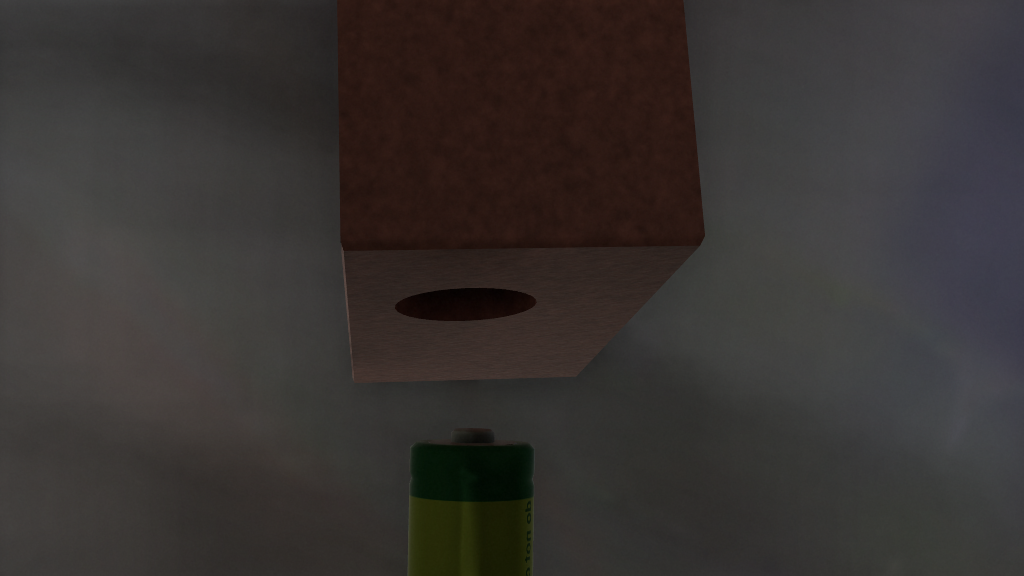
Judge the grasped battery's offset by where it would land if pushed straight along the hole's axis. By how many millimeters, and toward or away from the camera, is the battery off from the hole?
4.8 mm away from the camera.

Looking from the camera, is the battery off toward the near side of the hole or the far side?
Far side

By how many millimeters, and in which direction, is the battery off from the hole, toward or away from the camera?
4.8 mm away from the camera

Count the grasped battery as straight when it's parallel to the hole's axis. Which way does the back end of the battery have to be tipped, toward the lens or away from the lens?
Toward the lens

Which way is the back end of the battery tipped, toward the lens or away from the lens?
Away from the lens

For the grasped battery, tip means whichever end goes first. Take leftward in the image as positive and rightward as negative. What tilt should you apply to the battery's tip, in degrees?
3.3°
